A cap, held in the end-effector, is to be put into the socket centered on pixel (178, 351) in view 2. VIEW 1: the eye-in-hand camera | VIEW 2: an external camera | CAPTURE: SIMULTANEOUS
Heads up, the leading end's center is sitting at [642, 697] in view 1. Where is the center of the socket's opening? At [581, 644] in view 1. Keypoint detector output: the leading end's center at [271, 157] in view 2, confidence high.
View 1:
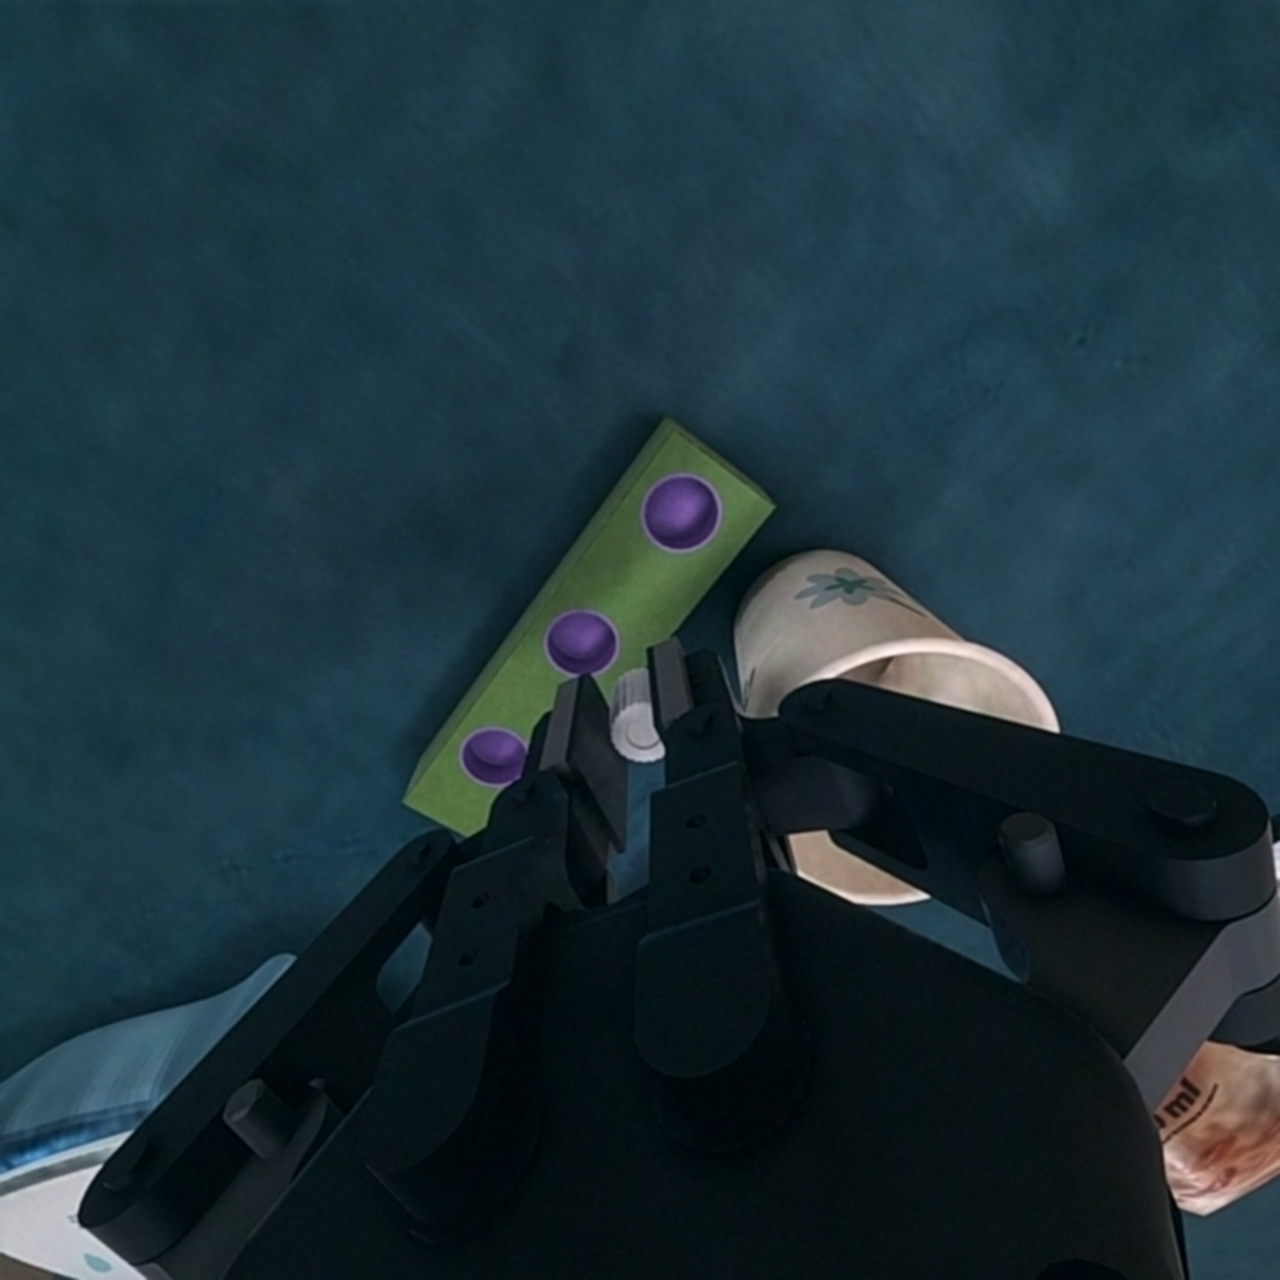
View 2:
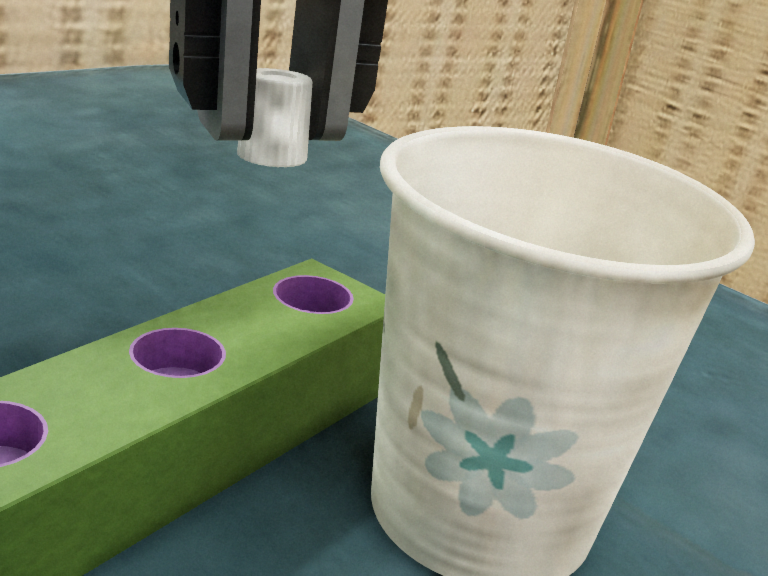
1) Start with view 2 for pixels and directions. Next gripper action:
Swing the cap's rear end 4 degrees towards the camera, pivoting on its leading end. Move the cap 1.69 cm left and 0.58 cm towards the camera. Then push it straight in.
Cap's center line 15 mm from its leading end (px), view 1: [643, 727]
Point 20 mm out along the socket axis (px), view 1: [579, 675]
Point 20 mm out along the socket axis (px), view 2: [183, 274]
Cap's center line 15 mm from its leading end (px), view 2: [277, 88]
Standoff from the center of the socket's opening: 4.74 cm
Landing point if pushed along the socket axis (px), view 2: [251, 344]
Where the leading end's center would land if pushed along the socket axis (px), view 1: [636, 618]
